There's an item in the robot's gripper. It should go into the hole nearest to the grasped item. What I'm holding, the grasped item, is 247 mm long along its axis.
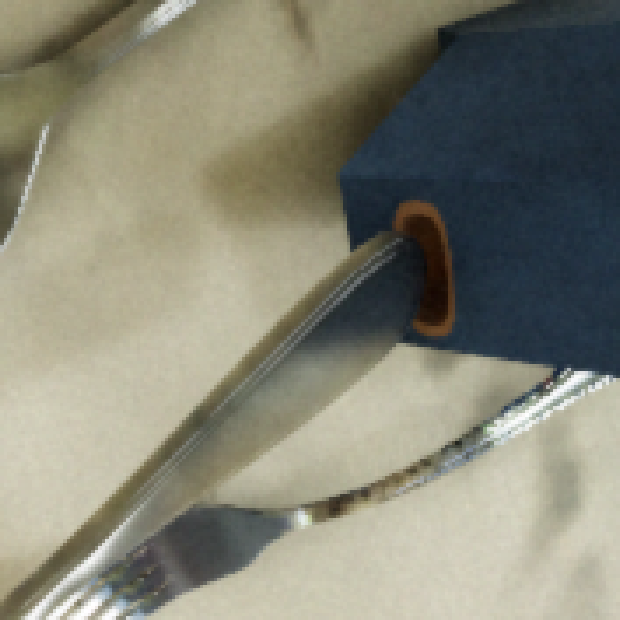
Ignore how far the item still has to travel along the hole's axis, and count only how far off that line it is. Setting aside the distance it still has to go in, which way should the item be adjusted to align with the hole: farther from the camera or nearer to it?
Farther

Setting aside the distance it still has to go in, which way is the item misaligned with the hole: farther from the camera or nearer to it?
Nearer

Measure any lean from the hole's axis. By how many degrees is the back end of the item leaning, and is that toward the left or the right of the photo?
7°, toward the left.

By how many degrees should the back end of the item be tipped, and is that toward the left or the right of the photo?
7°, toward the right.
